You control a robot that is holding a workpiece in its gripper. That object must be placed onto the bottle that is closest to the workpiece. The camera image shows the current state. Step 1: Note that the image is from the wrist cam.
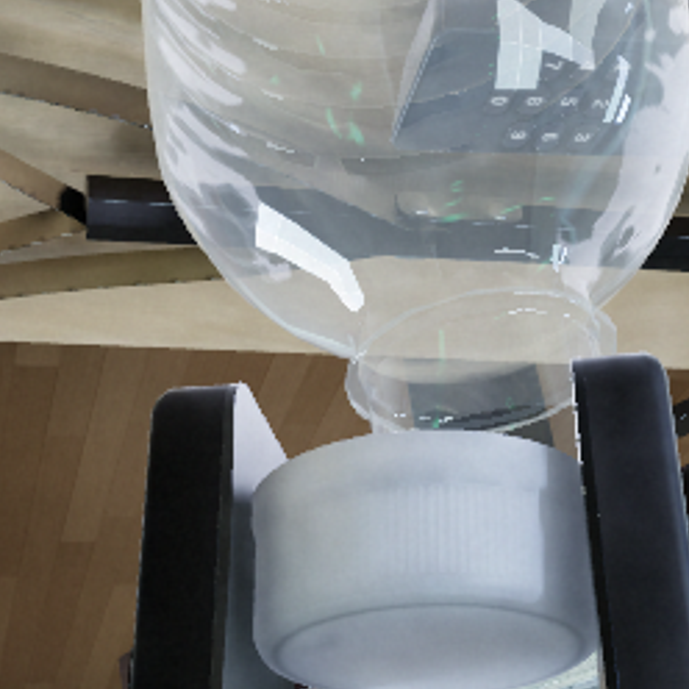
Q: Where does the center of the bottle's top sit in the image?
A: (483, 378)

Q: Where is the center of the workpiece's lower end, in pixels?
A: (426, 506)

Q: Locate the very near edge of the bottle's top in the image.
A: (473, 304)

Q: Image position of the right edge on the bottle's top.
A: (621, 352)

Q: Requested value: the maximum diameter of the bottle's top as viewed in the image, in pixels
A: 278

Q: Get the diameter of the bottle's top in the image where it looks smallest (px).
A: 135

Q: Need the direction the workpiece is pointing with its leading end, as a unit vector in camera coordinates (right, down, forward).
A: [-0.03, -0.86, 0.51]

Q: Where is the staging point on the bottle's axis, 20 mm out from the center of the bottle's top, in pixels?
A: (522, 564)

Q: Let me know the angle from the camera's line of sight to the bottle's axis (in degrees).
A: 61.0

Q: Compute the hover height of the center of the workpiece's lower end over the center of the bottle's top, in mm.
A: 21

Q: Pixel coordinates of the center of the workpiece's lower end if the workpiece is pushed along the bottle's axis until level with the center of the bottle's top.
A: (391, 295)

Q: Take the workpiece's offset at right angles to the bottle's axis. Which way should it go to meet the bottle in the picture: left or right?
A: Right

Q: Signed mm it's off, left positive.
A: 7 mm

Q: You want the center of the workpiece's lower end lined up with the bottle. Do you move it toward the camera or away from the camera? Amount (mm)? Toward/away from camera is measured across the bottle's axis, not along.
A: 18 mm away

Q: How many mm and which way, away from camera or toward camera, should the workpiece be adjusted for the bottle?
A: 18 mm away from the camera.

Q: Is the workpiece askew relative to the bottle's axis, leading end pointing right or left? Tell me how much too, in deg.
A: 7.2° right

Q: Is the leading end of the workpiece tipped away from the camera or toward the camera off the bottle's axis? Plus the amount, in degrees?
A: 0.6° toward

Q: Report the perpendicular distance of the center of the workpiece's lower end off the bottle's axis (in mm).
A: 19

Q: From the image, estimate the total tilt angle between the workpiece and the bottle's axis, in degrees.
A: 7.2
